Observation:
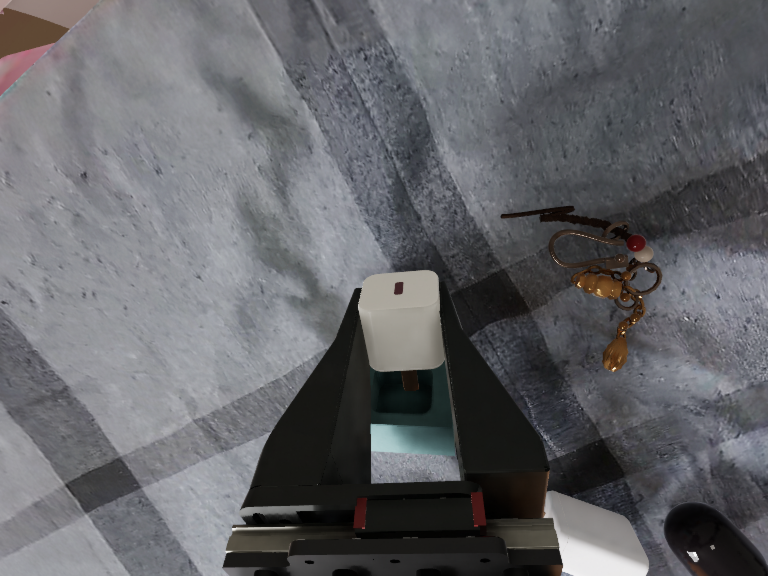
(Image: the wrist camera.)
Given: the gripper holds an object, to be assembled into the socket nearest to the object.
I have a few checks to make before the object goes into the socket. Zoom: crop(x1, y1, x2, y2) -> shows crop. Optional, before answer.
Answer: crop(250, 270, 530, 550)
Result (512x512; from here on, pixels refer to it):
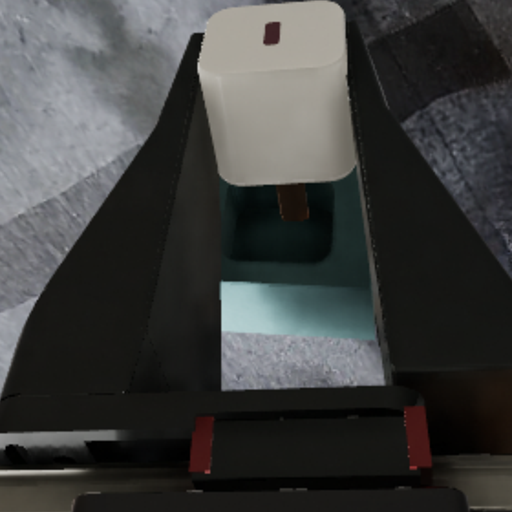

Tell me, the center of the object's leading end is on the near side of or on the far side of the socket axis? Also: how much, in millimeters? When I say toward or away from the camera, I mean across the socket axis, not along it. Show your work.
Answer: Leading end at [296, 199], socket at [277, 217]
Gap along the axis ≈ 20.3 mm
Pushed straight in, it lands at [303, 244]
Its miss has a component of 32.1 px to the near side
Scale that way ≈ 3.52 px/mm
Offset = 32.1 / 3.52 = 9.1 mm
=> 9.1 mm to the near side

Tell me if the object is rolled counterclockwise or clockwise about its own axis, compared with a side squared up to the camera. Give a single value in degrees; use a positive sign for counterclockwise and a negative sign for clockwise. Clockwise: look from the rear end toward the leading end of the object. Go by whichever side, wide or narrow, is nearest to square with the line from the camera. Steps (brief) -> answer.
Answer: Across its leading end, its midline runs from [282, 199] to [309, 198]
Square to the camera, that would run from [282, 201] to [309, 197]
So it's rolled about 7° clockwise
=> -7

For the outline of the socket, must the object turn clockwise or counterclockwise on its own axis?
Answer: clockwise

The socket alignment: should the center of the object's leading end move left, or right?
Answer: left

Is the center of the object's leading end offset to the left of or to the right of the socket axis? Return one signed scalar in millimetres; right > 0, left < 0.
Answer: 5.2

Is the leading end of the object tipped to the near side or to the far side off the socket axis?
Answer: near side

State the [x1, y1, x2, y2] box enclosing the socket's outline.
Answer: [216, 174, 335, 264]

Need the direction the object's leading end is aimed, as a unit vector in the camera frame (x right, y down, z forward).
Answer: [0.14, 0.85, 0.51]

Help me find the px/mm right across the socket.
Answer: 3.9

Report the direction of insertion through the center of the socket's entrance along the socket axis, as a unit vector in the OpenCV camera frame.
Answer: [0.14, 0.70, 0.70]

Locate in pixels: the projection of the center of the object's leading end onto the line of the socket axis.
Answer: [268, 171]

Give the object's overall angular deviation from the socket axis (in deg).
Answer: 14
